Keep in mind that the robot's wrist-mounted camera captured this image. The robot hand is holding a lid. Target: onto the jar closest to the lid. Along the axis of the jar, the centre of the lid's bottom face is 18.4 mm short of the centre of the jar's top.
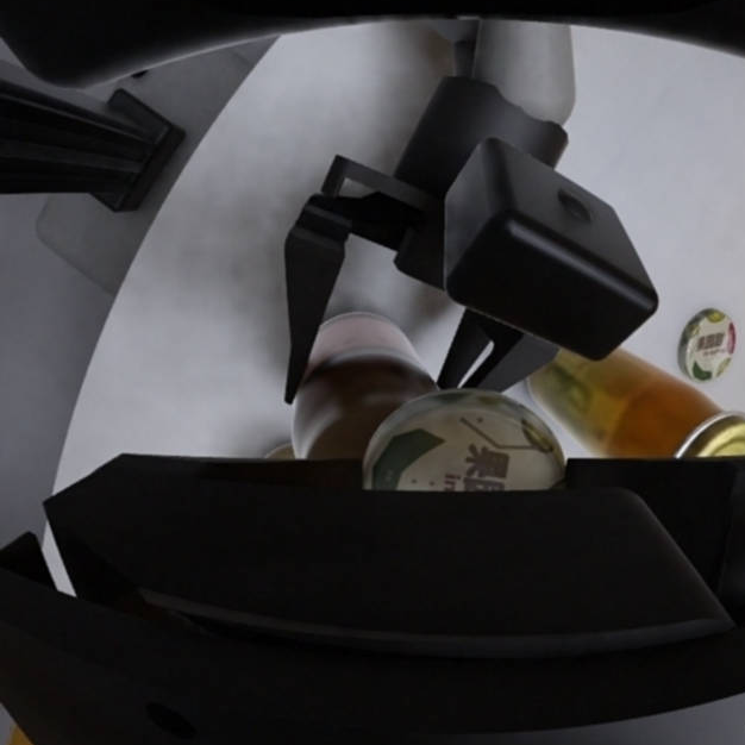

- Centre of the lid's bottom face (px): (464, 483)
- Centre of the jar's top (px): (385, 486)
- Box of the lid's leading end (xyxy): [363, 386, 565, 561]
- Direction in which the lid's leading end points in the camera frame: [0.01, -0.29, 0.96]
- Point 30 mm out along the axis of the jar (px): (401, 546)
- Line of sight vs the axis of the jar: 35°
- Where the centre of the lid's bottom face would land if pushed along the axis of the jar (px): (447, 452)
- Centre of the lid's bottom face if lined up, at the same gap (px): (394, 521)
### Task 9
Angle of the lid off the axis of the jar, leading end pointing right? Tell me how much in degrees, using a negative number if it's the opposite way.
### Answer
+15
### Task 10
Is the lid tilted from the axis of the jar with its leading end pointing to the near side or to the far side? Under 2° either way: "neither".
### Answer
Far side
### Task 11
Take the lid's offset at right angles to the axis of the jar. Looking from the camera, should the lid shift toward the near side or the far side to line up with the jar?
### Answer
Far side
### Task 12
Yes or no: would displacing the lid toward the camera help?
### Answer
No
